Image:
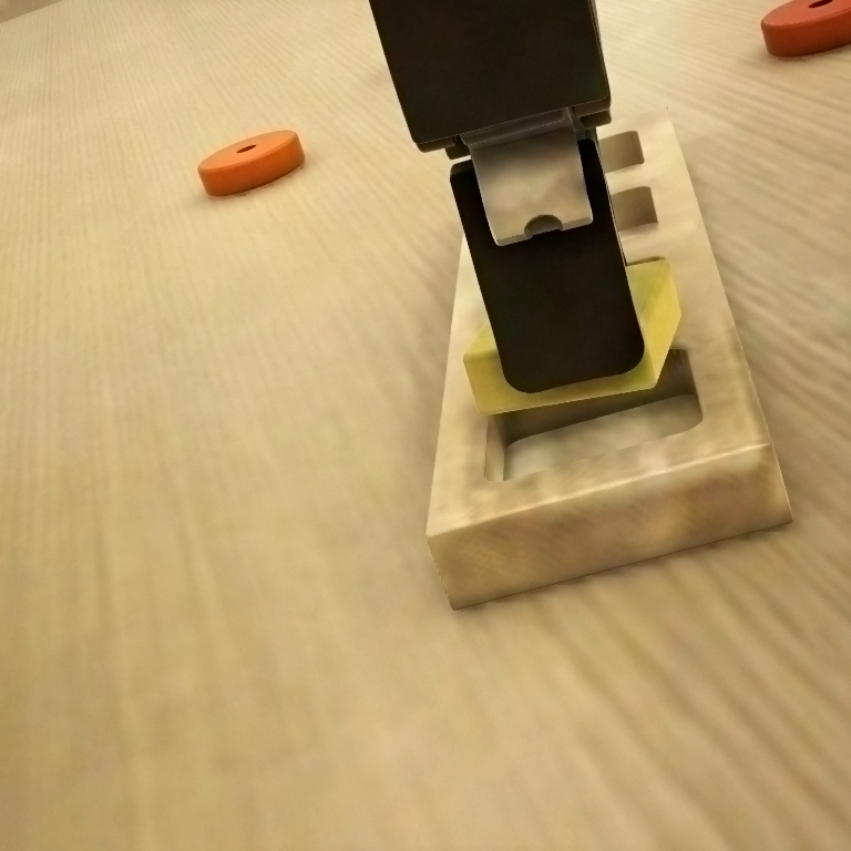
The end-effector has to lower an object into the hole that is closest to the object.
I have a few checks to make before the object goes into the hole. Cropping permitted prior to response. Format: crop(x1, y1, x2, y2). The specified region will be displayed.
crop(400, 200, 790, 590)
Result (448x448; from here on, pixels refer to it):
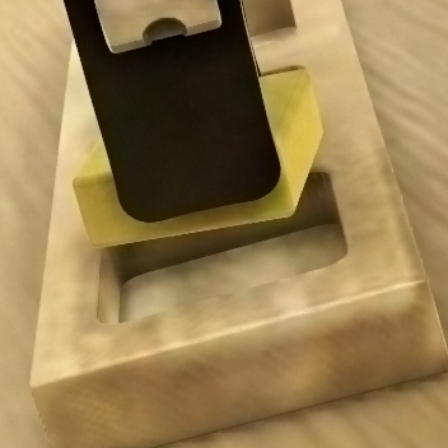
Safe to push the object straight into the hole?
Not yet. Tilt the object's top 2 degrees to the left and 2 degrees nearer to the camera, pivoting on its lower end. Twist it 11 degrees anticlockwise, as seen from its top. Then slide it straight in.
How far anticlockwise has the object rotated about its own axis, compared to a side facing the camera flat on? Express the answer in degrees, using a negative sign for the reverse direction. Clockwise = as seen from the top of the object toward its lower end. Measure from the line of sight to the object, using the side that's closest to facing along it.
-16
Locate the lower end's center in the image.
(211, 191)
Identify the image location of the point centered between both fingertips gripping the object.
(202, 165)
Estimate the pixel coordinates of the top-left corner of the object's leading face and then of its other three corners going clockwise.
(137, 168), (325, 135), (295, 218), (89, 252)
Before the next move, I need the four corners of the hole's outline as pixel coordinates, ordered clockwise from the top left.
(101, 228), (329, 164), (350, 259), (95, 329)
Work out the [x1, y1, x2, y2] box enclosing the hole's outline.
[95, 164, 350, 329]
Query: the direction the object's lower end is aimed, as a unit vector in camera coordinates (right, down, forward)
[0.27, 0.90, 0.34]
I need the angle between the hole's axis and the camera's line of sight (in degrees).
67 degrees
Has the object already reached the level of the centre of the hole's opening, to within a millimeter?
No
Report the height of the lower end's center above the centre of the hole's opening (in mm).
7.6 mm
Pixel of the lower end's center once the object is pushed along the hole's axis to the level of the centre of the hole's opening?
(225, 238)
